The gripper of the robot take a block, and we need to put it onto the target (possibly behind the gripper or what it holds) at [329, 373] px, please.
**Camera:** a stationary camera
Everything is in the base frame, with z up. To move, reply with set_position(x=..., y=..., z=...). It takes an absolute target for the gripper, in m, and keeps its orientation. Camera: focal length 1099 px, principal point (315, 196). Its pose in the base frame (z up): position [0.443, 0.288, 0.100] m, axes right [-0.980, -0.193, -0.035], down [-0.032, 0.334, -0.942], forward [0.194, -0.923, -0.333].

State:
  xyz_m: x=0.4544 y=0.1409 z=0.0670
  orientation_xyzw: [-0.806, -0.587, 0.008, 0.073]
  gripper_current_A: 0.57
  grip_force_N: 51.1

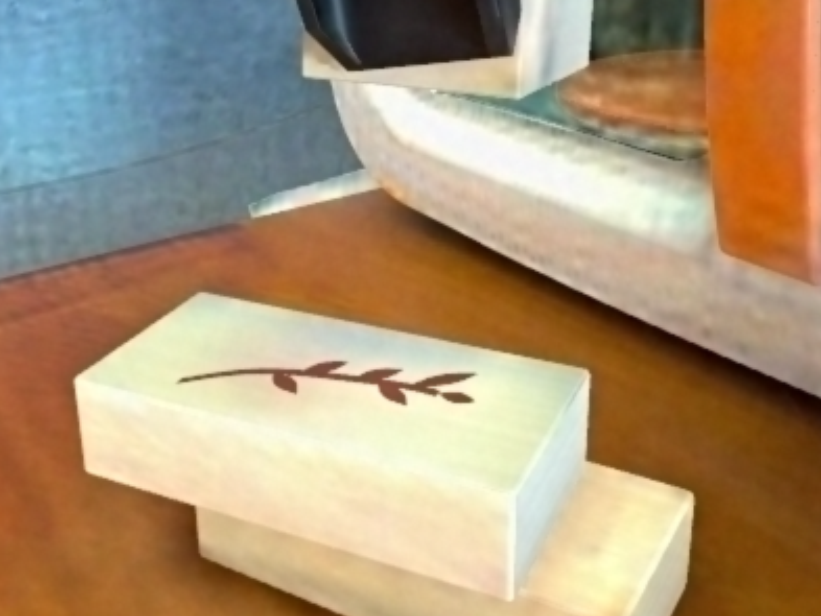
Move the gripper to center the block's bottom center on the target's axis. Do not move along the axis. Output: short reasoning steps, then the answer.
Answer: Now at x=0.4544 y=0.1409 z=0.0670
Move by x=0.0138 y=0.0216 z=0.0000
x: 0.4544 + 0.0138 = 0.4682
y: 0.1409 + 0.0216 = 0.1625
z: 0.0670 + 0.0000 = 0.0670
Final answer: set_position(x=0.4682, y=0.1625, z=0.0670)
